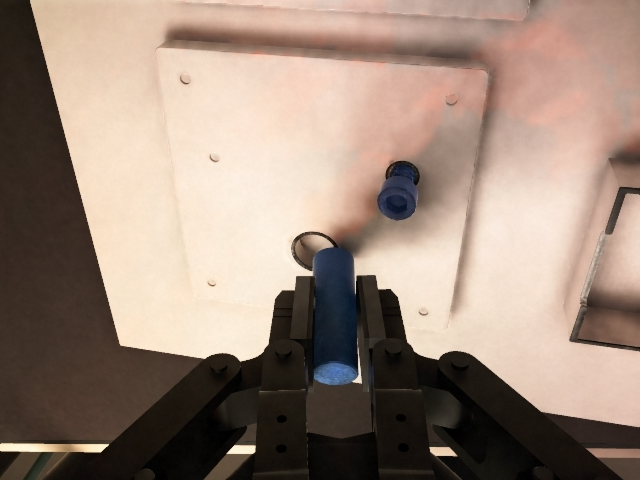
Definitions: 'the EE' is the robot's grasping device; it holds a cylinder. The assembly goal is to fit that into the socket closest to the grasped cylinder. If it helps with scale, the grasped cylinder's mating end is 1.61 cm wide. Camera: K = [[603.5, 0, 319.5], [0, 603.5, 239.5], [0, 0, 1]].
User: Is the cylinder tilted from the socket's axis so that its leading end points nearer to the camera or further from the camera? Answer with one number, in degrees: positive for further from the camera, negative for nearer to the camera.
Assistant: -10
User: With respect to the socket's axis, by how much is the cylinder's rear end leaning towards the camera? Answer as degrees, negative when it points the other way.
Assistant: -10
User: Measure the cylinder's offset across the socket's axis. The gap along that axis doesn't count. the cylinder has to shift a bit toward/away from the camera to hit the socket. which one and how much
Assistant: away, 3.6 mm
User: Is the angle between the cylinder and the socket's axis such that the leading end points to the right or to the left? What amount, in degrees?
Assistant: left, 14°
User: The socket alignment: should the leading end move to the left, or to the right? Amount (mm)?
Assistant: left, 7.7 mm
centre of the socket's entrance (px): (315, 252)
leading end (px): (333, 260)
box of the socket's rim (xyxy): [294, 234, 336, 269]
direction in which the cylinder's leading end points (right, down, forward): [0.01, -0.74, 0.67]
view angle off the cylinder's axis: 50°
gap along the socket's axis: 5.7 mm
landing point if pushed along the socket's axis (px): (336, 251)
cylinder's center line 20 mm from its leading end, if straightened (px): (323, 292)
